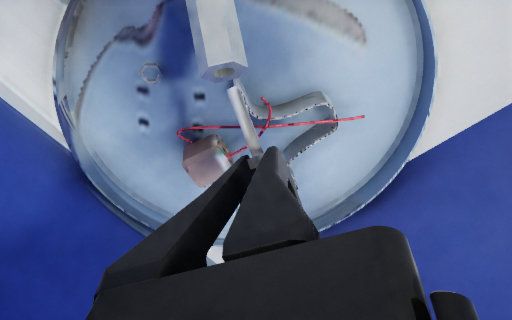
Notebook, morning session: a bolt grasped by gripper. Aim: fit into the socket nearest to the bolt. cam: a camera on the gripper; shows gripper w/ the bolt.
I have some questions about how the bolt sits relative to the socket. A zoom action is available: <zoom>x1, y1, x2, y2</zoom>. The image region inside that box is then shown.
<zoom>170, 30, 300, 160</zoom>
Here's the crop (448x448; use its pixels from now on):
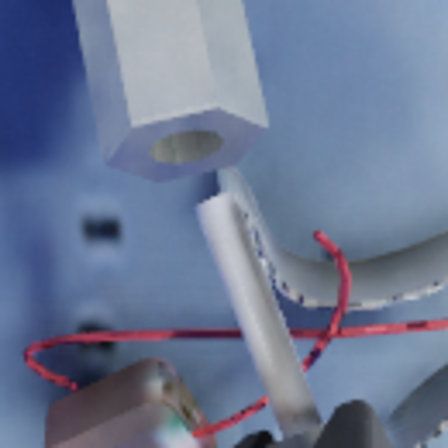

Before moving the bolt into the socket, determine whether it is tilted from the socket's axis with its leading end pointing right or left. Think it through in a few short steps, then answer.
Leading end at (214, 200)
20 mm back along its center line: (280, 371)
If it were straight, that would be at (250, 374)
The difference has a component of 30.4 px right
At about 9.27 px/mm, that's 30.4 / 9.27 = 3.3 mm
Its rear end leans asin(3.3 / 20) = 9° that way, so its leading end points left
Answer: Left

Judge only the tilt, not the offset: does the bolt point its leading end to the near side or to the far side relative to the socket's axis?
Near side

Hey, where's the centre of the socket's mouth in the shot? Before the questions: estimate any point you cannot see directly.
(186, 147)

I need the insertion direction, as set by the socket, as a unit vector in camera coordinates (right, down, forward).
[-0.20, -0.96, 0.21]

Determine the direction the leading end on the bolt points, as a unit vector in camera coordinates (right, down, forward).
[-0.36, -0.93, -0.02]

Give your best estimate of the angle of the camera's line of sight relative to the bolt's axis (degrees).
81 degrees

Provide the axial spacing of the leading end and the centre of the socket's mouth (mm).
6.7 mm

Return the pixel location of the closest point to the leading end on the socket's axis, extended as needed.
(198, 203)

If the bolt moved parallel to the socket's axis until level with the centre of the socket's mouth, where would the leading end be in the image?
(203, 144)

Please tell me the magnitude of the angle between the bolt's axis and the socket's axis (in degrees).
16 degrees
